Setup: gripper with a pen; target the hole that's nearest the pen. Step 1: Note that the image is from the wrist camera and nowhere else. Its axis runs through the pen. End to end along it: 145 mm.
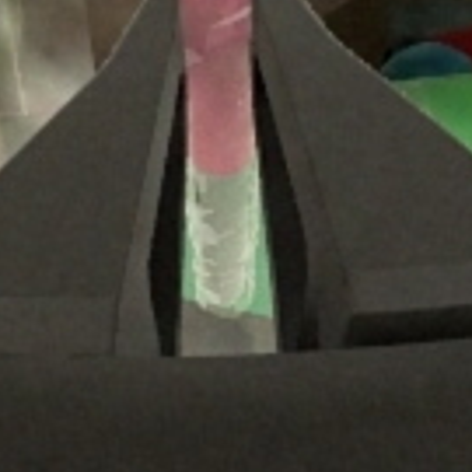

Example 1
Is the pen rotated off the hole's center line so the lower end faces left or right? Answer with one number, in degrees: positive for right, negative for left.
0
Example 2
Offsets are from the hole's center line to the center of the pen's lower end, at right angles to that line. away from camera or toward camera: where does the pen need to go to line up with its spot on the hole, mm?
toward camera, 3 mm
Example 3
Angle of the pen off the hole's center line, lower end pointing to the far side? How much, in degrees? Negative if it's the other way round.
17
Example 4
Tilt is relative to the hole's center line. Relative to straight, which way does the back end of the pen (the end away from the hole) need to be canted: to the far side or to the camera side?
Far side
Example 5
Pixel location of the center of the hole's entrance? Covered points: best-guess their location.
(226, 348)
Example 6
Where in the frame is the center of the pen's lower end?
(225, 292)
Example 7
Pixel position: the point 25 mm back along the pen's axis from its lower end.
(224, 257)
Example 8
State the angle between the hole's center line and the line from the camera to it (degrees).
34
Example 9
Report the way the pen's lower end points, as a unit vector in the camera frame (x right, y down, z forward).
[0.05, 0.61, 0.79]
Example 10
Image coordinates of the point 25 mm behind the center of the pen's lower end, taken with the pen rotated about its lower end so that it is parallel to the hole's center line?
(224, 233)
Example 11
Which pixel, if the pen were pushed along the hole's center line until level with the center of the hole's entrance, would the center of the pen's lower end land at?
(226, 340)
